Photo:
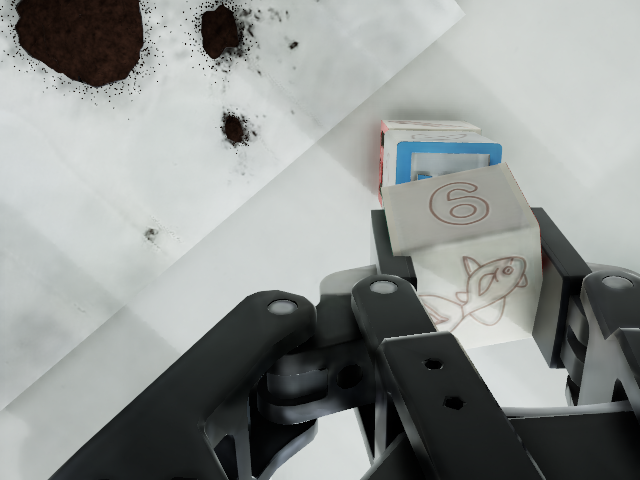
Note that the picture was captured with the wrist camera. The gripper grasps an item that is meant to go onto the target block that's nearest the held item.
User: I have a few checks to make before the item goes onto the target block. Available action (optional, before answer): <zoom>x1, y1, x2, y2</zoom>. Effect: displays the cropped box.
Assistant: <zoom>290, 100, 580, 390</zoom>
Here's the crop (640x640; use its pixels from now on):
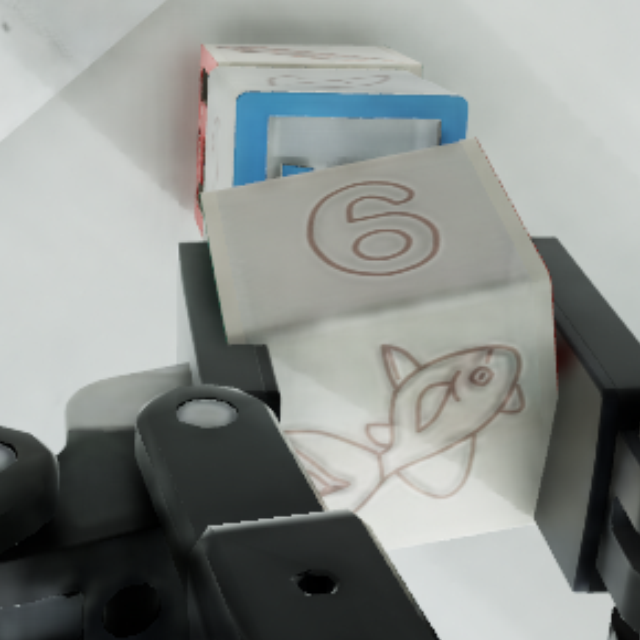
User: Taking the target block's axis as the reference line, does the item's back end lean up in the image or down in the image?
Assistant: down
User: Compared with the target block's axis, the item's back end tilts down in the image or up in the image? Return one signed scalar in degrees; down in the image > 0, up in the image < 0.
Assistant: 17
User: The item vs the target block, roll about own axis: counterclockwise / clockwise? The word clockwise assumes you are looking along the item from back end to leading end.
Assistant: counterclockwise
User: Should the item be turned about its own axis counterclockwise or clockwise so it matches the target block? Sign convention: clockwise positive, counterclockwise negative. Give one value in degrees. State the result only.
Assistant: 14
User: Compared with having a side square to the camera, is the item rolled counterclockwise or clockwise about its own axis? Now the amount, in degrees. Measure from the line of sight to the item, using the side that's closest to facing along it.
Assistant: 9 degrees clockwise
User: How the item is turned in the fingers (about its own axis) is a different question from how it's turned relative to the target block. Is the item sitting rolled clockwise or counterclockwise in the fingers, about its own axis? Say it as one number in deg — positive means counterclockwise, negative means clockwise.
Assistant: 11
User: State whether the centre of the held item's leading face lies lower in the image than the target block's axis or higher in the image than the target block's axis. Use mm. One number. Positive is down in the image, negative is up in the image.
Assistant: 2.7
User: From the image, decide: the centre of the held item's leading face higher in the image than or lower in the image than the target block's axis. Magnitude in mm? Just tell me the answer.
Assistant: 2.7 mm lower
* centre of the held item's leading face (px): (351, 277)
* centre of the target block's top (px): (346, 206)
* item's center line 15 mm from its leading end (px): (376, 350)
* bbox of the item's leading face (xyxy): [198, 133, 494, 406]
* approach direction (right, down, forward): [-0.01, -0.26, 0.96]
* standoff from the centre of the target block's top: 26.5 mm
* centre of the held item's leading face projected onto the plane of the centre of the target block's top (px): (312, 227)
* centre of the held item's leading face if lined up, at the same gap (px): (391, 253)
